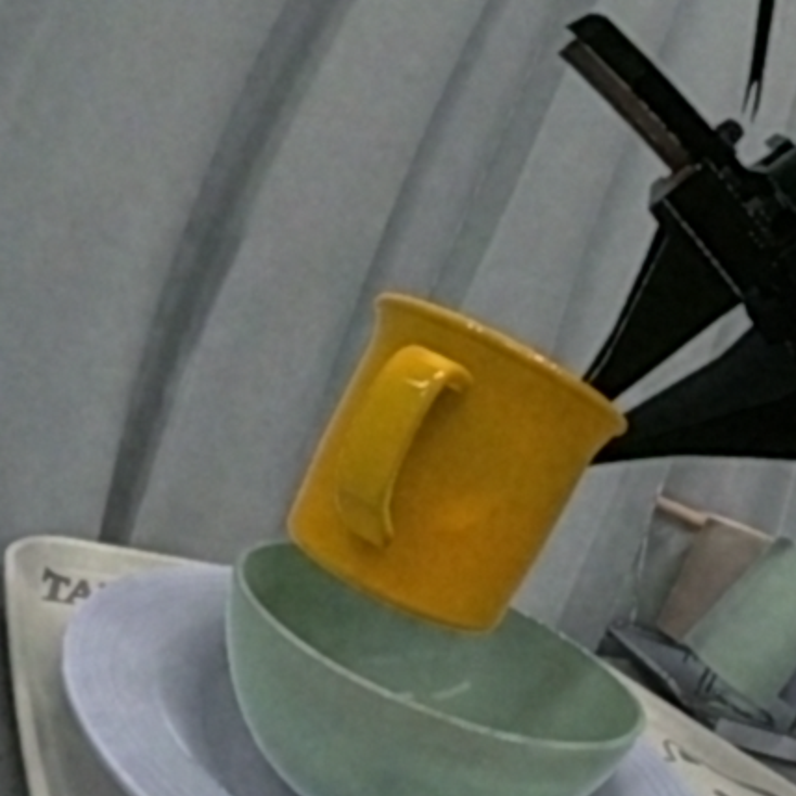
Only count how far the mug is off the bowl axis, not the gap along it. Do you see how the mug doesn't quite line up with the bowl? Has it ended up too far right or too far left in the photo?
It's ended up too far left.
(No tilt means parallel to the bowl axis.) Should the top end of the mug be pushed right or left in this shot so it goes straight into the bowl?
Left.
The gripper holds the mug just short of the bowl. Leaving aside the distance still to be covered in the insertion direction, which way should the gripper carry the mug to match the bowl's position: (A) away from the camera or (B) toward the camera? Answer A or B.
A
